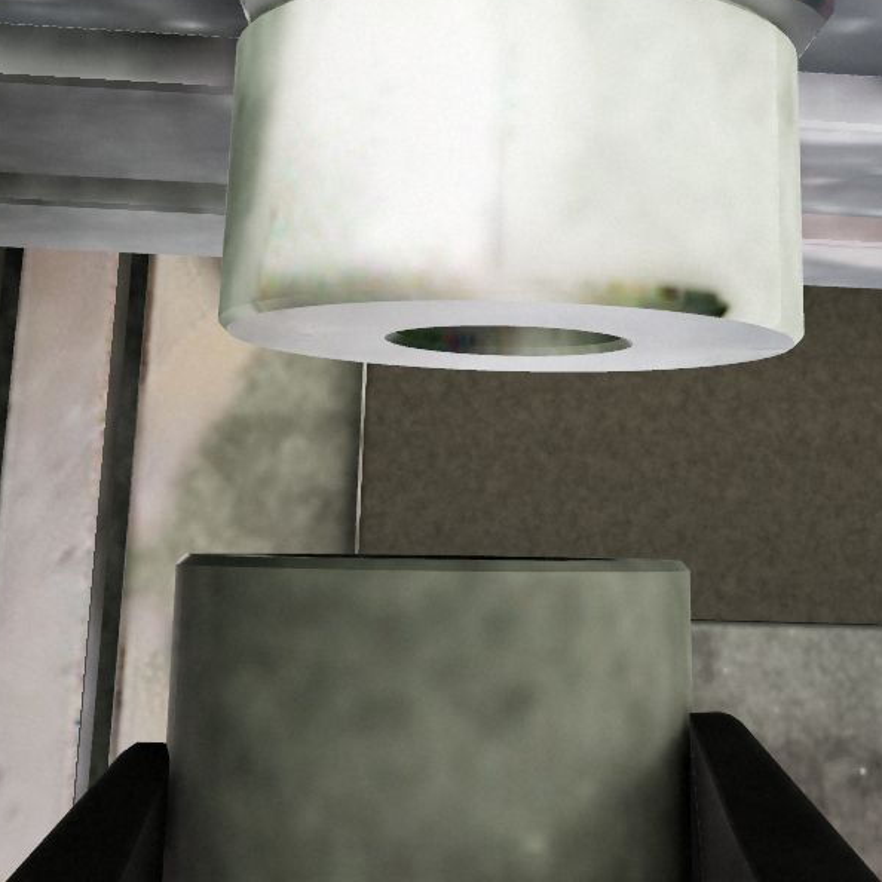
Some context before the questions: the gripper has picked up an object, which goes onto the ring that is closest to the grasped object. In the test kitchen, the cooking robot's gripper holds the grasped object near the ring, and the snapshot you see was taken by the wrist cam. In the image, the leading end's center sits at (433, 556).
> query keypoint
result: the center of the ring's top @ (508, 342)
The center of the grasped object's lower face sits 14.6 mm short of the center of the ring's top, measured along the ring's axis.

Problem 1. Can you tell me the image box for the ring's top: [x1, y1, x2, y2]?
[217, 299, 801, 372]
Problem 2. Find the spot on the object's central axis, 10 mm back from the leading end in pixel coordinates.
(431, 714)
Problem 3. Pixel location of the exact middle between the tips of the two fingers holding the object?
(430, 803)
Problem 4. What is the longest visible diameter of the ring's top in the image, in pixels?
585
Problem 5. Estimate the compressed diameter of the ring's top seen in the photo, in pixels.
71
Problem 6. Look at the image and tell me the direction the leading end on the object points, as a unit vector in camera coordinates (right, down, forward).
[0.01, -0.97, 0.25]
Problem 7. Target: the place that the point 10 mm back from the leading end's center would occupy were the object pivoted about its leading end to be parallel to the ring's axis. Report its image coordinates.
(428, 714)
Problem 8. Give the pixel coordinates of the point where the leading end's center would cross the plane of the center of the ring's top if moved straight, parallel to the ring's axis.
(441, 339)
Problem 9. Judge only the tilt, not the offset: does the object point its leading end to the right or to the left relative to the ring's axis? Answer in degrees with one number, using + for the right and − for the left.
-1
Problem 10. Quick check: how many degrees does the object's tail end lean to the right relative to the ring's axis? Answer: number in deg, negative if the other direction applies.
1
